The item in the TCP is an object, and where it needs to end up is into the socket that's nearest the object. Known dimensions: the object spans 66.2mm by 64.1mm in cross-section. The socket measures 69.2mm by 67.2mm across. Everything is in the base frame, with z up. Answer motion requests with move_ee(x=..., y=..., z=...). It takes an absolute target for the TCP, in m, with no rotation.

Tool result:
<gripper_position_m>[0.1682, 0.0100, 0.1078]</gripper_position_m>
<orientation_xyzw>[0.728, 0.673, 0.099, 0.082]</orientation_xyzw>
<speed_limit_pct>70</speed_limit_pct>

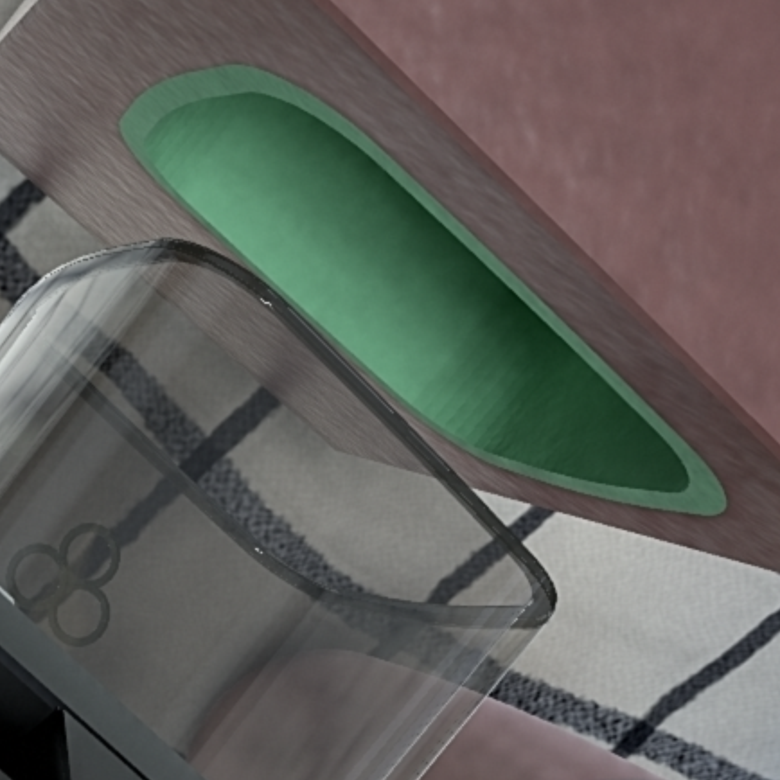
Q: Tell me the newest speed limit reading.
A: 70%
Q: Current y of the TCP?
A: 0.0100
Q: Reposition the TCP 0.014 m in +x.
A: move_ee(x=0.1822, y=0.0100, z=0.1078)
